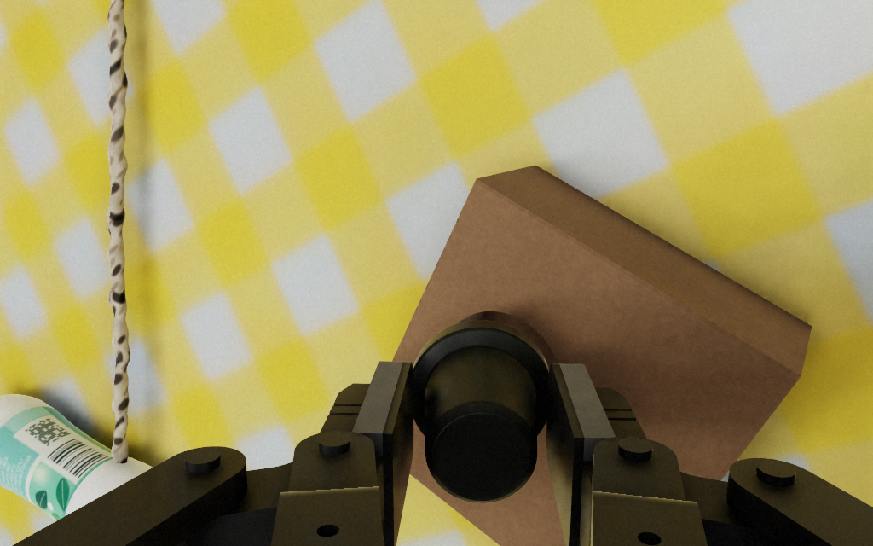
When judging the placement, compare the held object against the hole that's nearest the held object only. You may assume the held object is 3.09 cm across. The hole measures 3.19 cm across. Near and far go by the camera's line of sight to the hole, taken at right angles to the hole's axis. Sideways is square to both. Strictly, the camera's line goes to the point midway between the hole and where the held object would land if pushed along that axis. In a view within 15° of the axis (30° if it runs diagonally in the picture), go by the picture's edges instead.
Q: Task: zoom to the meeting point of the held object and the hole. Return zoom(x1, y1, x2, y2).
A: zoom(280, 96, 730, 546)
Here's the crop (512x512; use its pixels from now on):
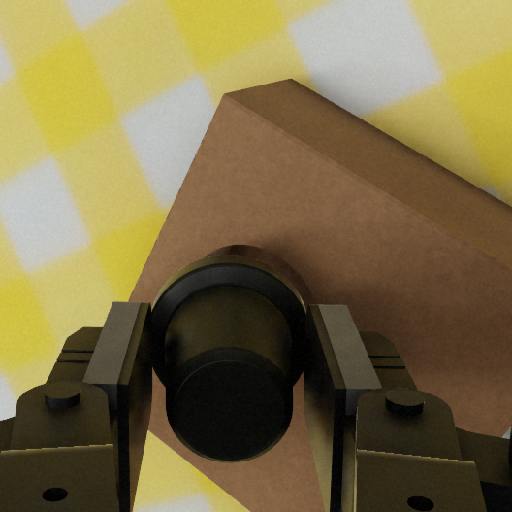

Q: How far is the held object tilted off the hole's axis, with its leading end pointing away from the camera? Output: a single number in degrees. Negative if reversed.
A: 19

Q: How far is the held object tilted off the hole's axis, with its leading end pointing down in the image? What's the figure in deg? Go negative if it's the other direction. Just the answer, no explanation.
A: -18

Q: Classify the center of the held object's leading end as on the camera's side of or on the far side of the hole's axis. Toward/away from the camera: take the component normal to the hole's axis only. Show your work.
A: Leading end at [228, 328], hole at [248, 315]
Gap along the axis ≈ 18.8 mm
Pushed straight in, it lands at [266, 298]
Its miss has a component of 24.8 px towards the camera
Scale that way ≈ 3.97 px/mm
Offset = 24.8 / 3.97 = 6.2 mm
Answer: Camera's side

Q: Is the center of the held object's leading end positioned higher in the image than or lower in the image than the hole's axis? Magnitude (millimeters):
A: Higher, 0.5 mm

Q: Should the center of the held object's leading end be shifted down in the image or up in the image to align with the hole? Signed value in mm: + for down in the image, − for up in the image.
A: 0.5

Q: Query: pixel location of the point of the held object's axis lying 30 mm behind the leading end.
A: [229, 401]

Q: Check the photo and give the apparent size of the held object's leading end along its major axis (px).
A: 159 px

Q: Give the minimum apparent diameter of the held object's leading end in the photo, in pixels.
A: 146 px

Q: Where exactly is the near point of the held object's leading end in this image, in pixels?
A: [284, 273]

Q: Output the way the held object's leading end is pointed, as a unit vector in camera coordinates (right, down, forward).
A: [0.05, -0.25, 0.97]

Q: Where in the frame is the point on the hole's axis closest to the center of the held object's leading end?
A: [209, 346]
